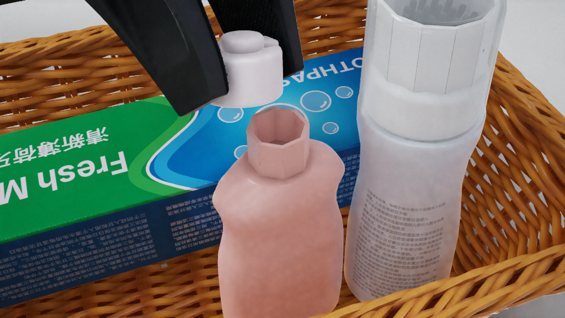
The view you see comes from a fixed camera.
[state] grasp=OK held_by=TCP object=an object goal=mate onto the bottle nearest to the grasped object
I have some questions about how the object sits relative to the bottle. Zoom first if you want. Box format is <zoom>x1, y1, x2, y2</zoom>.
<zoom>160, 0, 360, 200</zoom>
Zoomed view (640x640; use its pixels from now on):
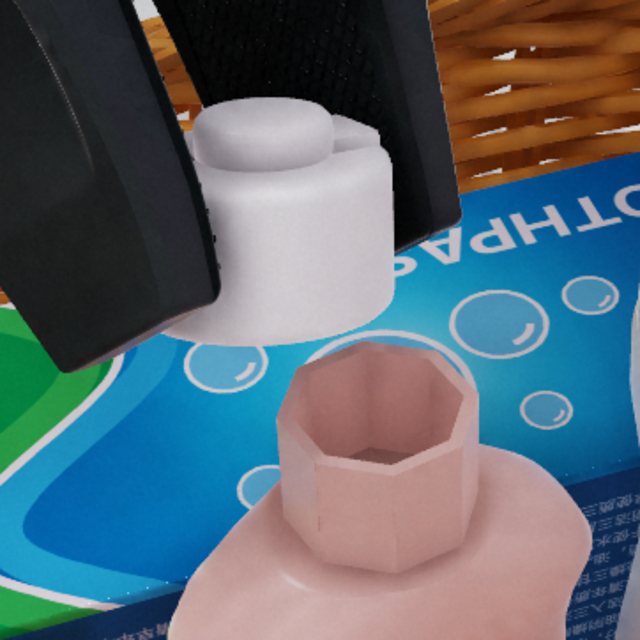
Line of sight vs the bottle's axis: 48°
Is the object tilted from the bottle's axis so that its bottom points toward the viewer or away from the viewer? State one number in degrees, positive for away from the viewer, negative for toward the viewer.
-20
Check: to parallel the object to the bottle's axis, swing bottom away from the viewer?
Yes
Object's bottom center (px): (261, 304)
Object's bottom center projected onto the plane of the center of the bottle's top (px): (269, 407)
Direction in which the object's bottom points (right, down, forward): [0.02, 0.91, 0.41]
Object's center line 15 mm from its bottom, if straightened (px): (252, 175)
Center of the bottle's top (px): (376, 405)
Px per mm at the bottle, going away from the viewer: 6.7
